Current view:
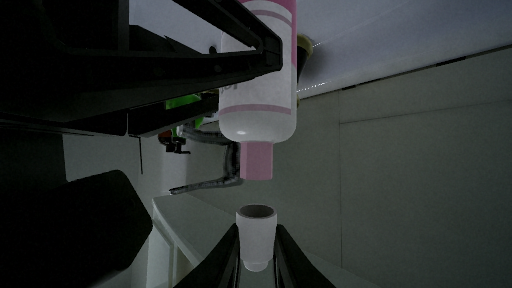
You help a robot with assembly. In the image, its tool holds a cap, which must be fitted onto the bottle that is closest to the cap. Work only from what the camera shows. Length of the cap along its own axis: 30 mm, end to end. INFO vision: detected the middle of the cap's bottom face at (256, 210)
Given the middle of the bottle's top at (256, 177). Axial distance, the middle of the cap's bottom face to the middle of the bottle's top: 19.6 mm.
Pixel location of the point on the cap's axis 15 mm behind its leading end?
(256, 236)

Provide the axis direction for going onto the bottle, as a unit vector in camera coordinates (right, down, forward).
[0.02, -1.00, 0.07]

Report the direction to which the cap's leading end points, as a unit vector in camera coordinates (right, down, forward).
[0.02, -1.00, 0.05]

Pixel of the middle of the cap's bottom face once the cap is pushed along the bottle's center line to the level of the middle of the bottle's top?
(257, 176)

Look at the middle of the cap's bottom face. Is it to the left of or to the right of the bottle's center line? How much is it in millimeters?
right, 0.5 mm

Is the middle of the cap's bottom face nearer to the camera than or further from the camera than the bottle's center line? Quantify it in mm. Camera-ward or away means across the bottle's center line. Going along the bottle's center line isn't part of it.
Can't tell exactly from this view: probably between 8.0 mm nearer and 7.0 mm further. I'd look again from closer, or from another side.

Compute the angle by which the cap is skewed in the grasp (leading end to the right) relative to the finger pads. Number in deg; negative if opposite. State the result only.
0
